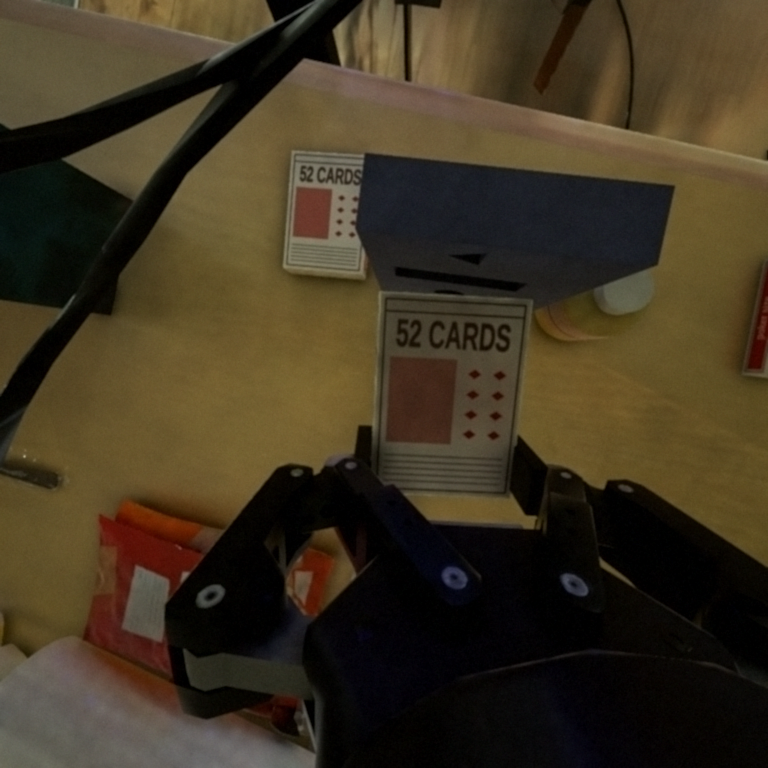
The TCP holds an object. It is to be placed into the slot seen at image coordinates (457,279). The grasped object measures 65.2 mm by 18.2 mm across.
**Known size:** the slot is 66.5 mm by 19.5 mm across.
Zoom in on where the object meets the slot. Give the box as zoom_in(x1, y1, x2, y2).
zoom_in(190, 120, 620, 550)
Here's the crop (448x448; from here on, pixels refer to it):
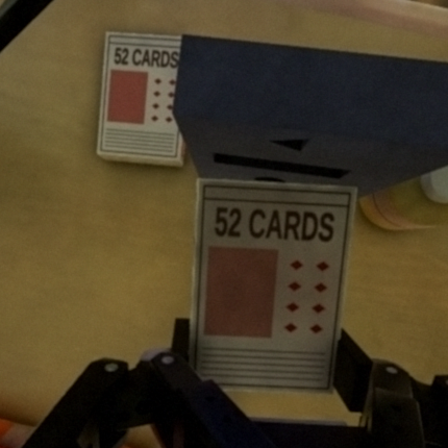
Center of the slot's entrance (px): x=278, y=166
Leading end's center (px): x=273, y=184
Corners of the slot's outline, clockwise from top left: x=212, y=152, x=352, y=170, x=339, y=178, x=214, y=162
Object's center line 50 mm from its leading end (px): x=263, y=299
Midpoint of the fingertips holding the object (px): x=254, y=335
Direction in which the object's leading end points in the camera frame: [0.05, -0.99, -0.15]
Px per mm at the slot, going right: 2.0
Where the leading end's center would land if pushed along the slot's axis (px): x=278, y=150
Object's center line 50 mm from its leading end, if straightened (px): x=254, y=299
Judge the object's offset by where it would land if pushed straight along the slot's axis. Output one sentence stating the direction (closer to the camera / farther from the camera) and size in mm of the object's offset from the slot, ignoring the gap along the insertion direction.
The object is 27.6 mm closer to the camera.
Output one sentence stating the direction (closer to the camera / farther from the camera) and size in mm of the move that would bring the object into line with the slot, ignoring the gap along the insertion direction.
Move it 27.6 mm farther from the camera.
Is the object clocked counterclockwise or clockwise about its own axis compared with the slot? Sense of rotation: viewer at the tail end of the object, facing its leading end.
Clockwise
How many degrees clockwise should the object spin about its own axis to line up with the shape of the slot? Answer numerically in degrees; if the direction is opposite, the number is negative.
-5.4
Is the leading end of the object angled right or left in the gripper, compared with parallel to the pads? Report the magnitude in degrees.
Left, 0.2 deg
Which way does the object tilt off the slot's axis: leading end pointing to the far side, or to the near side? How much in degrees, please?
Near side, 3.9 deg
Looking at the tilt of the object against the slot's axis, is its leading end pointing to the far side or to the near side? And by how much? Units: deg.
Near side, 3.9 deg
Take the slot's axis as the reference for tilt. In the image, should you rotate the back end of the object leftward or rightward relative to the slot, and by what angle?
Leftward, 4.7°
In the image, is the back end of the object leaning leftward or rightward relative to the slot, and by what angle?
Rightward, 4.7°
